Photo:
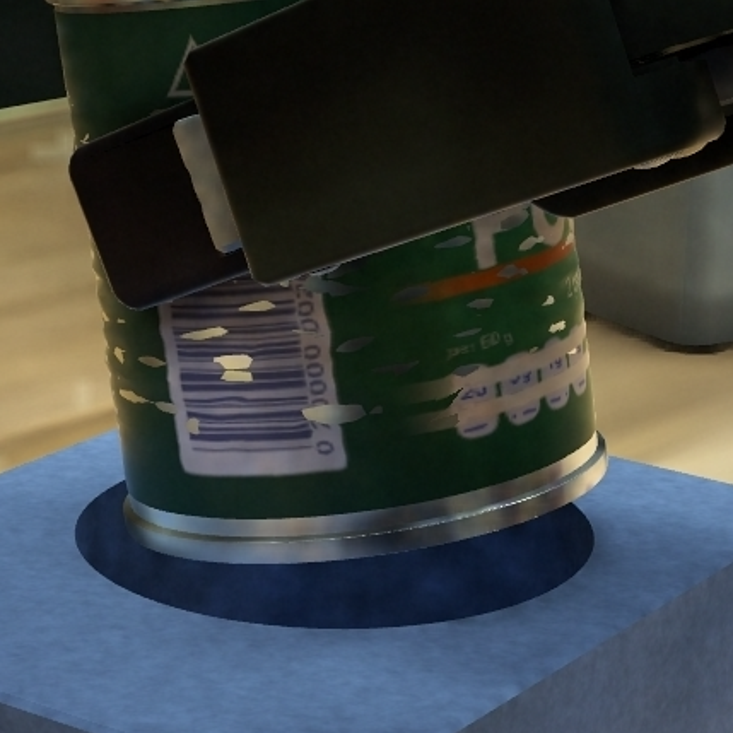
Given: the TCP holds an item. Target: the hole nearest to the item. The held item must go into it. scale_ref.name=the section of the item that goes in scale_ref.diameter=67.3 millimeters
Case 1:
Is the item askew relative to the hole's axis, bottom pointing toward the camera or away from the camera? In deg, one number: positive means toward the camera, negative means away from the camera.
5.3
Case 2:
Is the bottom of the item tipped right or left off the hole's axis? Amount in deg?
Right, 8.4 degrees
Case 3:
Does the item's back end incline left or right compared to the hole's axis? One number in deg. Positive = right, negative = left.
-8.4
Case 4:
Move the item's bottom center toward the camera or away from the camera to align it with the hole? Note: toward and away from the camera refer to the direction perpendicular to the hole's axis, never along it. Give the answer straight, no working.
Away
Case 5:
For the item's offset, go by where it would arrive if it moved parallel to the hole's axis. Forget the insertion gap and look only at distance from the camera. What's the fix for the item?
Move it away from the camera.
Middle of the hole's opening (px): (335, 528)
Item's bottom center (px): (367, 491)
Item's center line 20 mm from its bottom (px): (348, 351)
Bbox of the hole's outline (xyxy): [75, 445, 594, 628]
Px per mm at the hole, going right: 7.1
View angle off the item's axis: 75.5 degrees
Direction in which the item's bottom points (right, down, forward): [0.12, 0.97, 0.21]
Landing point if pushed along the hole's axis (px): (366, 535)
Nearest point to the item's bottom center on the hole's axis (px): (336, 485)
